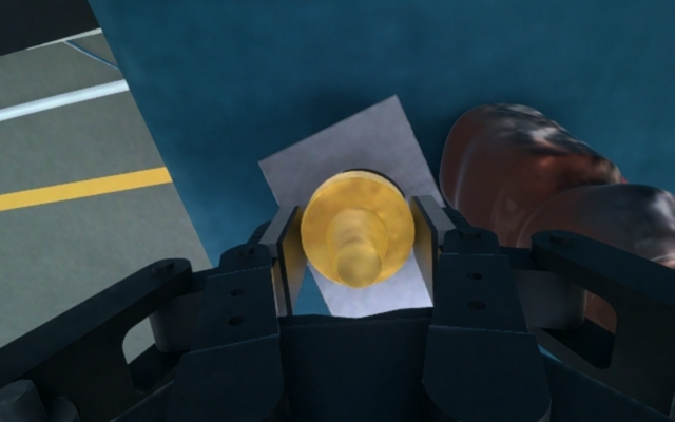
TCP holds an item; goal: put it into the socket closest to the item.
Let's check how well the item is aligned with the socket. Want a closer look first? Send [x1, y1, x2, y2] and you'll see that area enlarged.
[220, 100, 420, 300]
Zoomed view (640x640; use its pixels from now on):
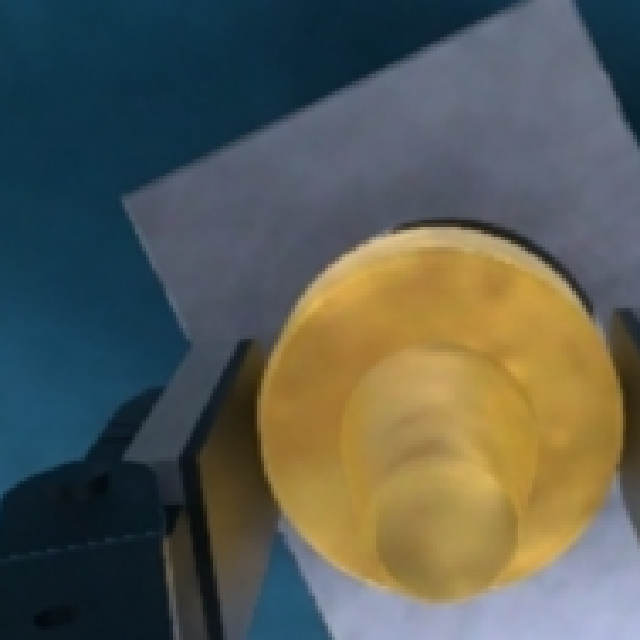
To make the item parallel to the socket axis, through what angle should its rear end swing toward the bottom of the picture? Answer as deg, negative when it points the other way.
-6
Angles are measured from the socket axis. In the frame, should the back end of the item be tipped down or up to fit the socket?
up
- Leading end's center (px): [438, 388]
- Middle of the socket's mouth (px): [447, 379]
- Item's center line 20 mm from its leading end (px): [439, 442]
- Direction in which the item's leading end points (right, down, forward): [0.04, -0.25, 0.97]
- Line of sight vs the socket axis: 10 degrees
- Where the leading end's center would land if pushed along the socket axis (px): [443, 378]
